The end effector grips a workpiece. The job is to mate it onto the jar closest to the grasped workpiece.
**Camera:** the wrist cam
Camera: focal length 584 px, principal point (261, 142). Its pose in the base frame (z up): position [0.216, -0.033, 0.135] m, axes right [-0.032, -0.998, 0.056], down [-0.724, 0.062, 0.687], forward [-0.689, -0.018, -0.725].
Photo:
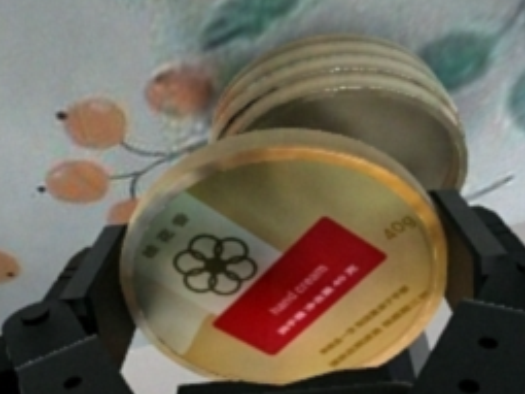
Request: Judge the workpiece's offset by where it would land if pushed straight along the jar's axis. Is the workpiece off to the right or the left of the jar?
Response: It's off to the left.
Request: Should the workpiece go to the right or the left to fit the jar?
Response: It should go to the right.
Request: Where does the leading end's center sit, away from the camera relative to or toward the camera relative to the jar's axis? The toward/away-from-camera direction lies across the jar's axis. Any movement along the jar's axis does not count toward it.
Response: toward
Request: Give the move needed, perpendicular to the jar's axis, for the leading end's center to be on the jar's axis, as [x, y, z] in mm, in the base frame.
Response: [-6.0, -18.0, 0.0]
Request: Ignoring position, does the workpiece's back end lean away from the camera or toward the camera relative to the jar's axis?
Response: toward
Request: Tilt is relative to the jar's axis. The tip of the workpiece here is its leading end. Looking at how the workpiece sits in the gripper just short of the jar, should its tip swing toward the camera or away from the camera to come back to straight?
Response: Its tip should swing 13° toward the camera.
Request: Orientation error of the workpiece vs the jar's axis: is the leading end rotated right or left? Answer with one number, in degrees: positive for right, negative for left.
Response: 0
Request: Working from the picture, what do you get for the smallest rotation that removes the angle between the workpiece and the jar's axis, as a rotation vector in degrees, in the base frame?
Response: [2, -13, 0]
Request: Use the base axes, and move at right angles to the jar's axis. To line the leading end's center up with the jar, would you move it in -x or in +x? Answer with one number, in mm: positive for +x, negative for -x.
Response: -6.0
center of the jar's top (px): (339, 188)
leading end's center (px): (283, 264)
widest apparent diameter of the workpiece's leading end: 317 px
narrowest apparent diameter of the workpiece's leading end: 239 px
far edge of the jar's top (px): (346, 262)
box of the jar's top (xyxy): [211, 87, 467, 263]
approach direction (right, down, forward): [-0.06, -0.69, 0.72]
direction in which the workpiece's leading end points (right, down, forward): [-0.02, -0.51, 0.86]
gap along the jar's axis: 28.1 mm
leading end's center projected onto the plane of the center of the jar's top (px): (274, 177)
